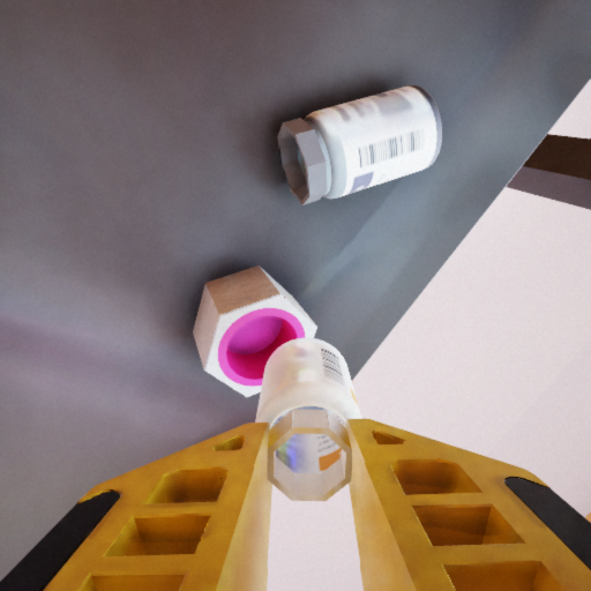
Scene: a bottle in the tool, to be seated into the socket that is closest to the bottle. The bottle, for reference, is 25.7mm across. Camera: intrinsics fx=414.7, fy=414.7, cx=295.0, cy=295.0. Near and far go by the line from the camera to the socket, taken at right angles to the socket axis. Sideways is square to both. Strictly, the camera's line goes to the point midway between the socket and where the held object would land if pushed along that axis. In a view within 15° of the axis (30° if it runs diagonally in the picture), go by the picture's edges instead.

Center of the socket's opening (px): [263, 348]
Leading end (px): [306, 375]
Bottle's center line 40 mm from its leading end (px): [310, 459]
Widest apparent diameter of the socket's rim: 75 px
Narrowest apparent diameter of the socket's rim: 59 px
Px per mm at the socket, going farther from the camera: 2.2
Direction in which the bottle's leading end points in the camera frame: [0.00, -0.25, 0.97]
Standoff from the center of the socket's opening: 30.8 mm
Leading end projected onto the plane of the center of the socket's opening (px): [274, 326]
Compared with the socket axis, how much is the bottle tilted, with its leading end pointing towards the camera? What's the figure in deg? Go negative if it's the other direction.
-20.1
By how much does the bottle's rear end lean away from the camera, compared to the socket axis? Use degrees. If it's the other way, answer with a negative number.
-20.1
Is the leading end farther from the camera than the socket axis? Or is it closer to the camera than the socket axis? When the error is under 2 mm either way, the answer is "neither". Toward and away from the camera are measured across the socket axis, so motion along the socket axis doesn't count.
Closer
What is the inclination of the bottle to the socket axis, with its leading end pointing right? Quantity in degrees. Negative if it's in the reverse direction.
+13.7
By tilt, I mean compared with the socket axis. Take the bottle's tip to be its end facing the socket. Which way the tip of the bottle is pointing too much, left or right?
It points too much to the right.
